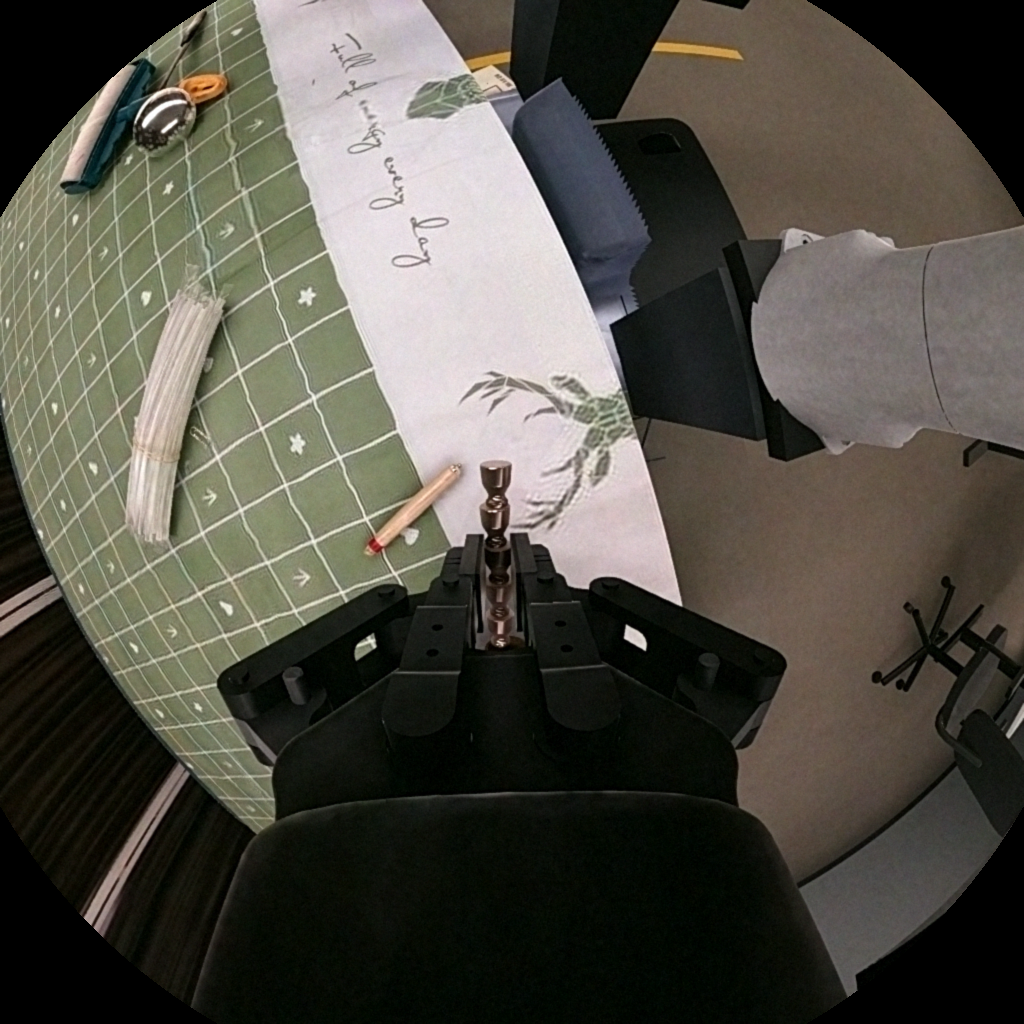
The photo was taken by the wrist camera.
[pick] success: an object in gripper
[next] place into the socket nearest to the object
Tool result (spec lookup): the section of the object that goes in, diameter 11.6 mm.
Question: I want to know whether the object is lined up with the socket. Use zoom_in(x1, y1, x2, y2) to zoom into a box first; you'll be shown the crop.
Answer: zoom_in(420, 550, 580, 710)
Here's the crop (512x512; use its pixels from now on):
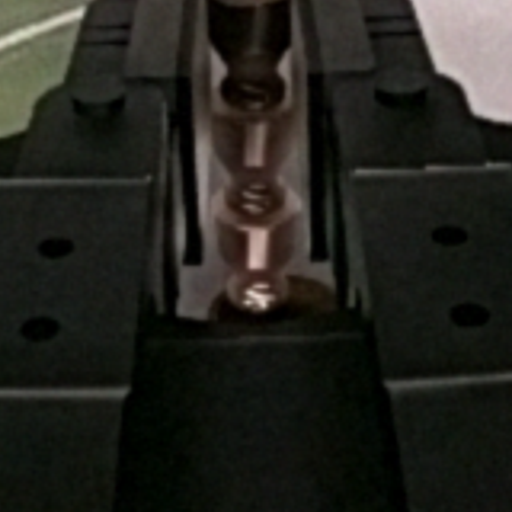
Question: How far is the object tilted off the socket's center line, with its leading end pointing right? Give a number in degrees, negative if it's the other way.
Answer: -1
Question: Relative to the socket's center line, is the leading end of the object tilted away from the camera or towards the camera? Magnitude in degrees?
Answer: Away, 3°
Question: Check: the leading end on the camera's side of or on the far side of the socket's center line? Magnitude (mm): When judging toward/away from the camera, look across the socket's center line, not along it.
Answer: Camera's side, 3 mm
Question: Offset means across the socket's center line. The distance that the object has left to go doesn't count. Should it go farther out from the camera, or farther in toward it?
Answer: Farther out from the camera, 3 mm.
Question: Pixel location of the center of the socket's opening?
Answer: (277, 313)
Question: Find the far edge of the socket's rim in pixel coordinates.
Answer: (275, 280)
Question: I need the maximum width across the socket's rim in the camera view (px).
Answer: 119 px
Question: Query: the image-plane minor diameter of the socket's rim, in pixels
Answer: 68 px
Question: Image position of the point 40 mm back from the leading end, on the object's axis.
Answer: (248, 39)
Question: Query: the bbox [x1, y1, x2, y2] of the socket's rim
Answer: [217, 280, 336, 348]
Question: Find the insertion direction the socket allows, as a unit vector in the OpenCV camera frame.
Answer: [0.03, 0.96, 0.29]
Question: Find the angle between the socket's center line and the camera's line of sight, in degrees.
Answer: 54°
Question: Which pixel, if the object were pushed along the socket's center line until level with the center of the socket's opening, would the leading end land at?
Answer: (260, 327)
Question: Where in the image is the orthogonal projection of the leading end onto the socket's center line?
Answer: (275, 281)
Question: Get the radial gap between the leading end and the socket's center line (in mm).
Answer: 4 mm
